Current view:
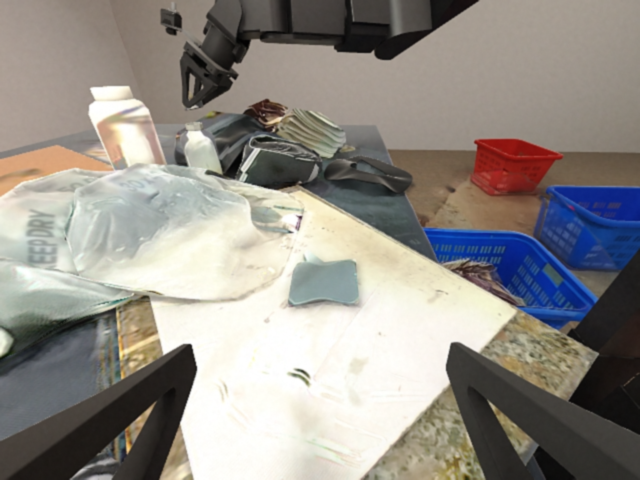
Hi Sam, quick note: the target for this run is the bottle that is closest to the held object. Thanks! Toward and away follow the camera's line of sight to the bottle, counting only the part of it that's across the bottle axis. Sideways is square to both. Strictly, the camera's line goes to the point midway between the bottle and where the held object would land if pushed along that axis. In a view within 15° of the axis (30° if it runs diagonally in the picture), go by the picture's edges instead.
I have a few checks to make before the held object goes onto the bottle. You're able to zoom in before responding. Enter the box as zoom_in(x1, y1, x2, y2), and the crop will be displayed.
zoom_in(150, 50, 250, 150)
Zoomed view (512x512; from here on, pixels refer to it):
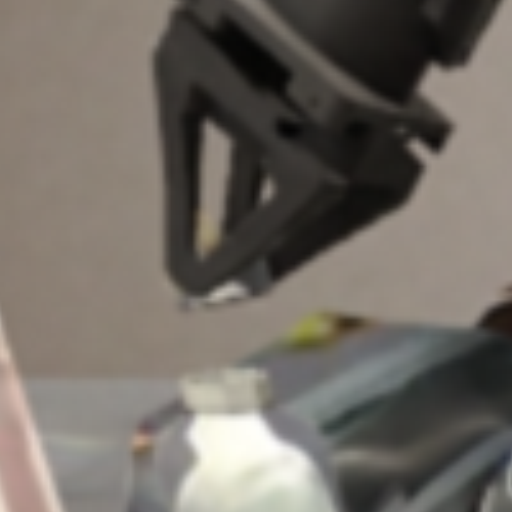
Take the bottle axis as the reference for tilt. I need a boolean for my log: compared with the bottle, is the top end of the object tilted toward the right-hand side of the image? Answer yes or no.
no
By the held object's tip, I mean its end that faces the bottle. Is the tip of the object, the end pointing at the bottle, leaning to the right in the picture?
Yes
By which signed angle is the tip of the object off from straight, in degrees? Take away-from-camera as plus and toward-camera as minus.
-9°
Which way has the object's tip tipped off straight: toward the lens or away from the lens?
Toward the lens, by 9°.
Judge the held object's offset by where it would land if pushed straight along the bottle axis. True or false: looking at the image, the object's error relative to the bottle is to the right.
True
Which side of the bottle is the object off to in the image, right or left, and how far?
Right, 8.1 mm
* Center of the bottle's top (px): x=223, y=376
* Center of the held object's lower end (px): x=226, y=300
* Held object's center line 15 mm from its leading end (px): x=211, y=258
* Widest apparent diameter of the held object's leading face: 99 px
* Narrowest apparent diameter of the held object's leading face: 6 px
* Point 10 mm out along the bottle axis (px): x=216, y=349
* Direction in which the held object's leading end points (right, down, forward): [0.19, 0.87, 0.46]
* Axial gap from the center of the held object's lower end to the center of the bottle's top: 24.8 mm
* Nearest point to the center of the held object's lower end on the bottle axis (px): x=205, y=306
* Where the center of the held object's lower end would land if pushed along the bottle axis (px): x=243, y=369
